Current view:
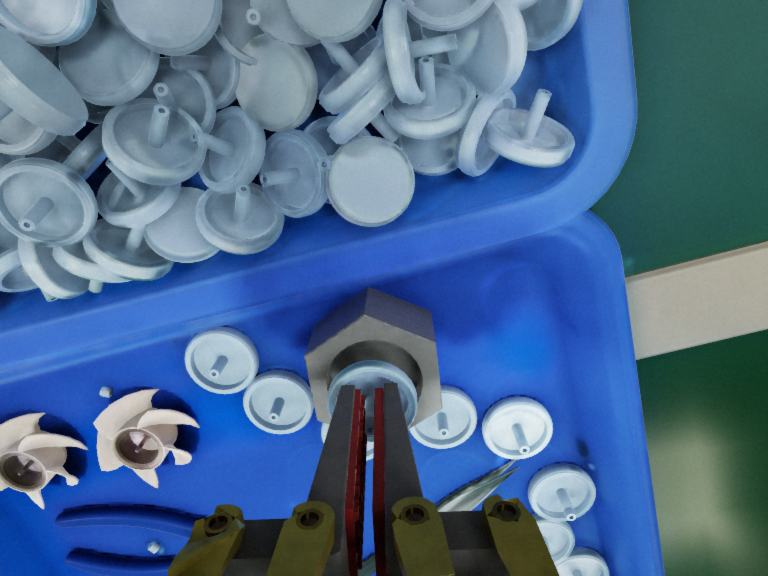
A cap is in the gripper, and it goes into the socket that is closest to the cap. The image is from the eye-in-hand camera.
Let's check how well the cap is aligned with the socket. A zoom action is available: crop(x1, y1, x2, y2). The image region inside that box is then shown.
crop(240, 280, 440, 480)
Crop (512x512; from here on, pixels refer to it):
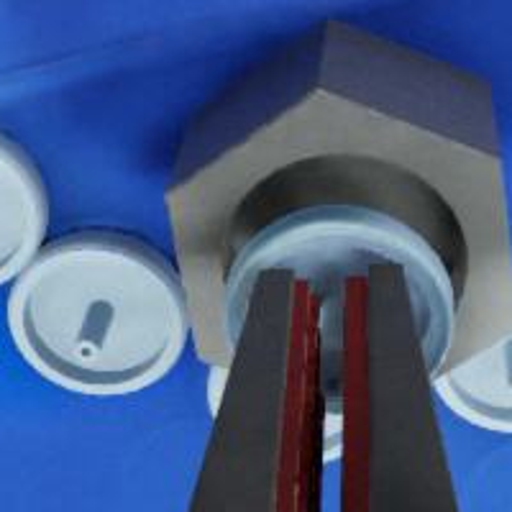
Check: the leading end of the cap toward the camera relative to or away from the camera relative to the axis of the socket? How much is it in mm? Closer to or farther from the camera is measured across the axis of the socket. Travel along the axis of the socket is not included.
Toward, 2.9 mm
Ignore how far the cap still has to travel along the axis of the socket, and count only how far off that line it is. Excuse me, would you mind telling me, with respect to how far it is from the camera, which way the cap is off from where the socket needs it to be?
Too near the camera
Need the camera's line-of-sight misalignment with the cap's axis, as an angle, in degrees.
35°
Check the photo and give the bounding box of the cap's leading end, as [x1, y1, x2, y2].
[232, 204, 447, 383]
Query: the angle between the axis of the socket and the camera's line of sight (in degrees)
31°
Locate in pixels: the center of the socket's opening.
(344, 265)
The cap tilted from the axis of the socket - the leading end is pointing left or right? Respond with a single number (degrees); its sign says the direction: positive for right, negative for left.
0
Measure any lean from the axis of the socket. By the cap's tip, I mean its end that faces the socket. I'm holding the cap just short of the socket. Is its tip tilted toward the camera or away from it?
Toward the camera.
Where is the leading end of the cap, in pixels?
(340, 296)
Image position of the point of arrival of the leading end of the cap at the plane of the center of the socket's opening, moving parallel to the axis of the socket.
(343, 248)
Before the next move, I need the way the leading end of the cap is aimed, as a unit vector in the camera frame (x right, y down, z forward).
[0.03, -0.40, 0.92]
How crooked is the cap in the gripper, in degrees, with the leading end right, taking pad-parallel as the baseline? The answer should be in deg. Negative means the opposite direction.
+2
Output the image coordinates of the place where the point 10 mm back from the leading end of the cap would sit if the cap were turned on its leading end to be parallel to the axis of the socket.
(336, 337)
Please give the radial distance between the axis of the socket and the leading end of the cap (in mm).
2.9 mm
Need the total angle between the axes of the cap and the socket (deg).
3°
